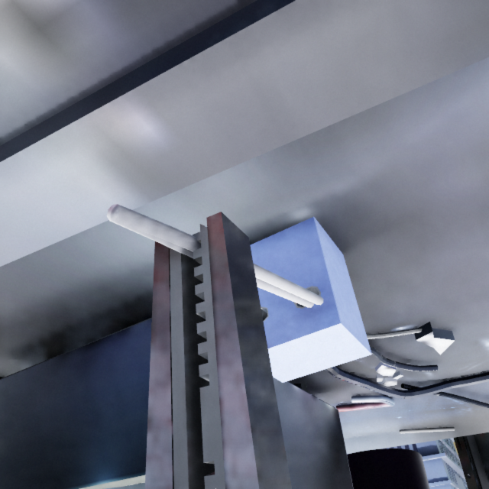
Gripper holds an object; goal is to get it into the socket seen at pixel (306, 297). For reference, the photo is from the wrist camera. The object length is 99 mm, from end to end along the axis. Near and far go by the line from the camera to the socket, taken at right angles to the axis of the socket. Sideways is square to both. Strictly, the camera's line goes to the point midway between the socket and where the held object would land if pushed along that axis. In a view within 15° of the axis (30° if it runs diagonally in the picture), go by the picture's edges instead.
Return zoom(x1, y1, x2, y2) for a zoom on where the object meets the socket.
zoom(260, 230, 390, 360)
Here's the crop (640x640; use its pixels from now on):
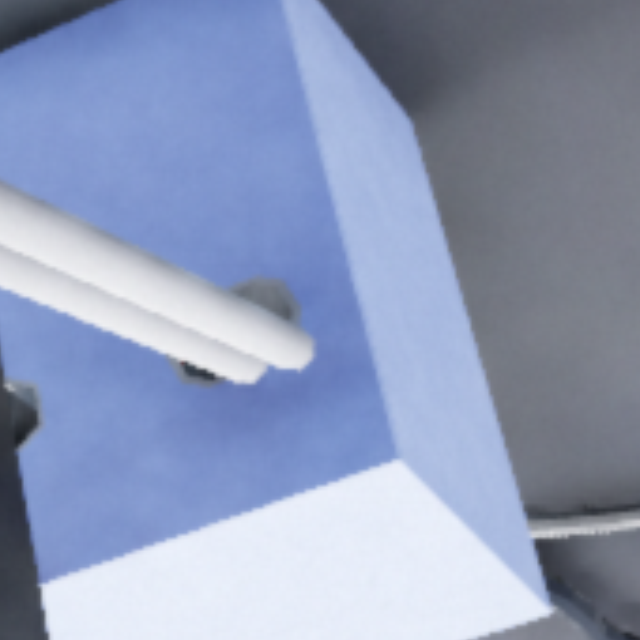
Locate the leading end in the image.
[272, 356]
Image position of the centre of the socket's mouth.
[232, 331]
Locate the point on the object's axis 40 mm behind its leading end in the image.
[25, 246]
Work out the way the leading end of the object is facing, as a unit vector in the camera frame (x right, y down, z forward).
[0.47, 0.26, 0.84]
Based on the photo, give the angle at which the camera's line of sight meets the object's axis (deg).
22 deg
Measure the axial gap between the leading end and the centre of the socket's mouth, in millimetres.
7.2 mm
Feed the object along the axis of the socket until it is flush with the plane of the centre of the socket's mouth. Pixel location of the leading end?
[312, 395]
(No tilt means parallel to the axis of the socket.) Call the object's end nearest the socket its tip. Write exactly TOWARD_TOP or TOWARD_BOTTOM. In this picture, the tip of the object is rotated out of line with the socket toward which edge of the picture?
TOWARD_TOP
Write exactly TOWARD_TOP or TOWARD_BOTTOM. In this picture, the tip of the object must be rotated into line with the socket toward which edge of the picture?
TOWARD_BOTTOM
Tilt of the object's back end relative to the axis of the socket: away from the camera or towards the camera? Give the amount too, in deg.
Towards, 13 deg
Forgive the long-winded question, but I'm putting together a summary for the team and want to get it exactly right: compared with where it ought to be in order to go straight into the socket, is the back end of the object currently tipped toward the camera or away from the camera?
Toward
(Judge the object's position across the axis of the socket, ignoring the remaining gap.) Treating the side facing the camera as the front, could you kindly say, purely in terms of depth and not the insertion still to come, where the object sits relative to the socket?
In front of it
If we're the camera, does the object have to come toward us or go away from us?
away from us
